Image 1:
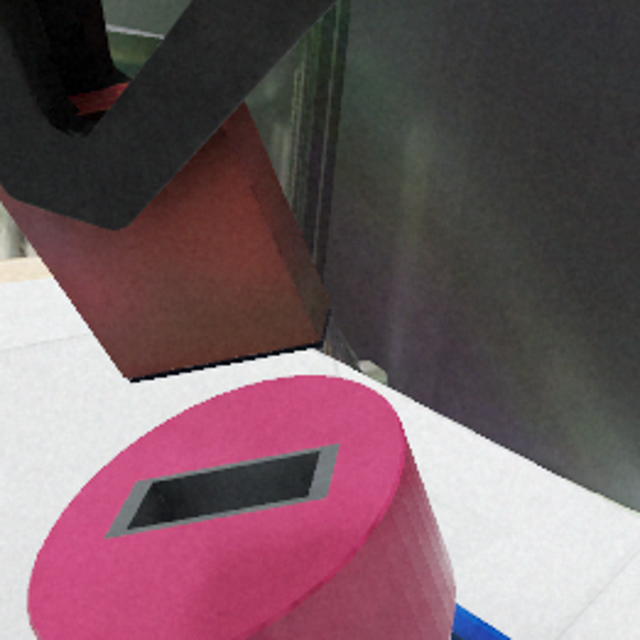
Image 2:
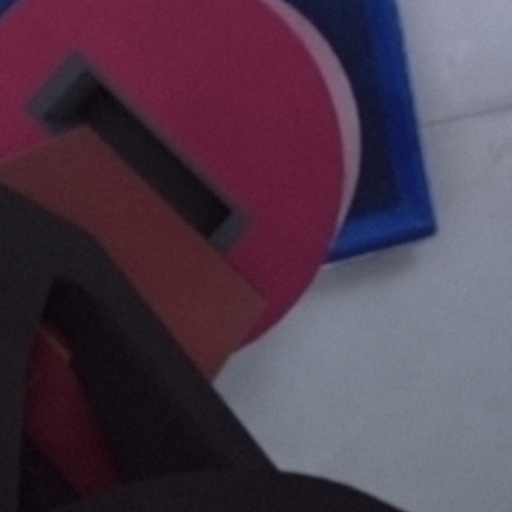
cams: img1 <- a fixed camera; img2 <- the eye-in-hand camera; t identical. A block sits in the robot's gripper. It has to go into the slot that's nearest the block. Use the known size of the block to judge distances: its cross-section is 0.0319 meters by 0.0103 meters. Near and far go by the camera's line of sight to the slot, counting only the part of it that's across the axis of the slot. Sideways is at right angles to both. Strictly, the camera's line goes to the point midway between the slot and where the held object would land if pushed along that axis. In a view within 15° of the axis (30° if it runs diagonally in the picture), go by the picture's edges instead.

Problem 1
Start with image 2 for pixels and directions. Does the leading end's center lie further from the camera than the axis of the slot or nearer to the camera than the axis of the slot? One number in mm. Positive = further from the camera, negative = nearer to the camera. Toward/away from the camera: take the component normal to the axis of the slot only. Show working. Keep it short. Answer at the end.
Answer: Image 2: leading end at (153, 236), slot at (135, 163)
Image 1: leading end at (234, 345), slot at (226, 489)
Let g be the gap along the axis, d the offset away from image 2's camera, and s the offset downward in image 2
s ≈ 10.3 mm
In image 2 it looks 1.2 mm out along the axis: 0.29 g + 0.95 d - 0.1 s = 1.2
In image 1 it looks 19.5 mm out along the axis: 0.8 g - 0.36 d - 0.48 s = 19.5
Solving: g = 27.8 mm, d = -6.1 mm
=> -6.1

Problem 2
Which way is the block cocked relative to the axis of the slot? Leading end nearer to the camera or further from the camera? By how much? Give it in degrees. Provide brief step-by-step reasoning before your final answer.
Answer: If it were straight, the block would be seen about 18° from end-on
It's seen about 23° from end-on
Its rear end leans 23 - 18 = 5° further from the camera, so its leading end points nearer to the camera
=> 5 degrees nearer
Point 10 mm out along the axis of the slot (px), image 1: (204, 448)
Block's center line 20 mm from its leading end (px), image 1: (178, 245)
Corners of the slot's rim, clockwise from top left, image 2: (85, 67), (233, 211), (186, 262), (41, 117)
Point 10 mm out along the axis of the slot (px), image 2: (117, 170)
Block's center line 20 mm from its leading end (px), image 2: (97, 282)
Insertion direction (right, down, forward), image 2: [0.22, 0.04, 0.98]
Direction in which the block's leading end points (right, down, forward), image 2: [0.28, -0.04, 0.96]
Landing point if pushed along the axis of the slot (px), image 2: (198, 204)
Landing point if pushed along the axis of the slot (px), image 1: (292, 467)

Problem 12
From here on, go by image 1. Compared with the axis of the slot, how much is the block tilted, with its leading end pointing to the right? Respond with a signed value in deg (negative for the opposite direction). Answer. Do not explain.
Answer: +3

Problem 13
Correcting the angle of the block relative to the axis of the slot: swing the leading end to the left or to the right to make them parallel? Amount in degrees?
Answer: 3 degrees left
